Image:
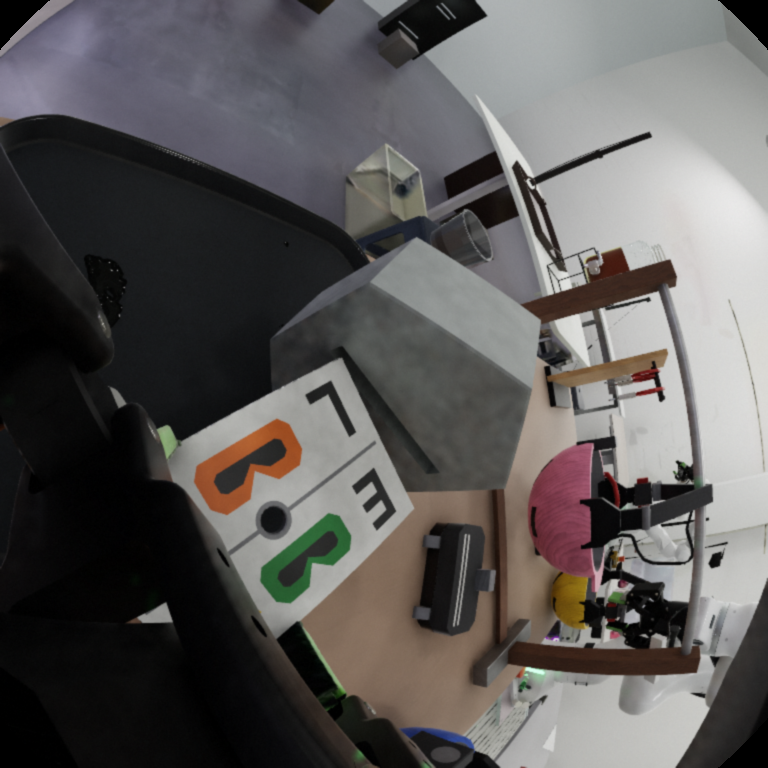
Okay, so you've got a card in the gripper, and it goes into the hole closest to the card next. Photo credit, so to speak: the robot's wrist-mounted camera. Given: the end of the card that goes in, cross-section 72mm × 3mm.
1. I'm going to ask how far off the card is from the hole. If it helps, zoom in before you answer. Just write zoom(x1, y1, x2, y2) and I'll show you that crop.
zoom(90, 260, 490, 660)
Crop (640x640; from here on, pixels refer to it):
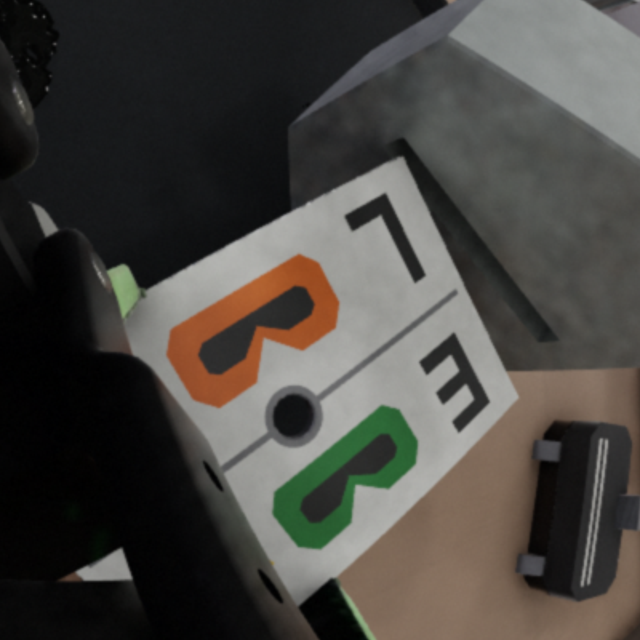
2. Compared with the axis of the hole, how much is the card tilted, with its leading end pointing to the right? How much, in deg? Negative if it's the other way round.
18
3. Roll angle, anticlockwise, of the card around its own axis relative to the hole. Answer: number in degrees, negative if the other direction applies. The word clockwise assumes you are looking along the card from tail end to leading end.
2
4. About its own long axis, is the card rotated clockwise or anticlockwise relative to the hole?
anticlockwise
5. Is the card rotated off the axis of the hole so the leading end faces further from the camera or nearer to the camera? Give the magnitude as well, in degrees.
further, 7°
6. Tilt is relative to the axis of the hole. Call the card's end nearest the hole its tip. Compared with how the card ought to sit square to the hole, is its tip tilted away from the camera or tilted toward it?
Away from the camera
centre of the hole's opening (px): (479, 253)
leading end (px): (460, 285)
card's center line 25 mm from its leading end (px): (392, 338)
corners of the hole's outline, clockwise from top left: (381, 146), (403, 136), (560, 341), (538, 342)
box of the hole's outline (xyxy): [381, 136, 560, 342]
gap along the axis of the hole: 11.9 mm
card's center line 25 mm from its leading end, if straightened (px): (416, 364)
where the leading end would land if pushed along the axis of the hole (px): (479, 252)
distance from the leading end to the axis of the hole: 0.5 mm
